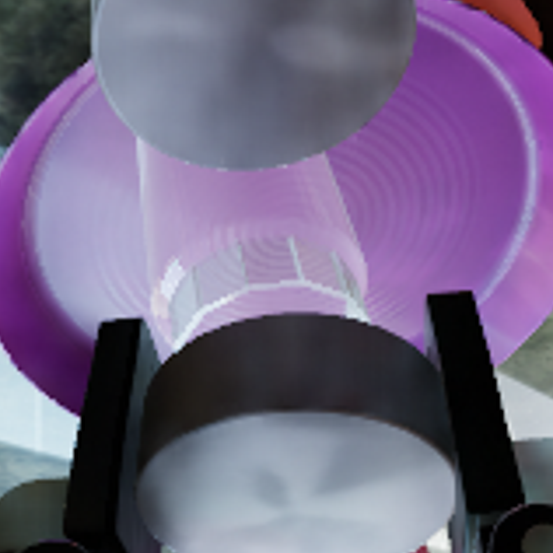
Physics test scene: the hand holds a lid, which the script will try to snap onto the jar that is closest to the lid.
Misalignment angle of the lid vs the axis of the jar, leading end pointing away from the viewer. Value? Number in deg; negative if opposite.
4
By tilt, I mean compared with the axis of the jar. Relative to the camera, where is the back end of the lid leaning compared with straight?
Toward the camera
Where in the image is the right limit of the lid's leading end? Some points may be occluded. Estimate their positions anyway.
(446, 402)
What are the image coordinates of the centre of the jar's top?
(272, 351)
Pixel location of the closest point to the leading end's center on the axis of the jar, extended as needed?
(303, 489)
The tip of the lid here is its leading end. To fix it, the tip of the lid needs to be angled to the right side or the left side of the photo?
It needs to be angled to the left side.
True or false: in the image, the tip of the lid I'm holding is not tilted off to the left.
True
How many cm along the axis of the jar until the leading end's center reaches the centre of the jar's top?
2.94 cm
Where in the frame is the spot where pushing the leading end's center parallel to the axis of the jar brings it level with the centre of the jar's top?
(261, 272)
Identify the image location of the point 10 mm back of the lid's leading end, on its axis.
(297, 478)
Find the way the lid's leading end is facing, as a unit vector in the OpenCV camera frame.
[0.01, -0.76, 0.64]
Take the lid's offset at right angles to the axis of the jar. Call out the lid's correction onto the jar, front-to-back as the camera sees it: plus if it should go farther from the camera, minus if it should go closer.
+20.6 mm
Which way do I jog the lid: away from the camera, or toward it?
away
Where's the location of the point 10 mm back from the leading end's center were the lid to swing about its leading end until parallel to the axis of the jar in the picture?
(308, 479)
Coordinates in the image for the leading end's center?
(295, 419)
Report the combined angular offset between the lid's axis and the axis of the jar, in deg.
9
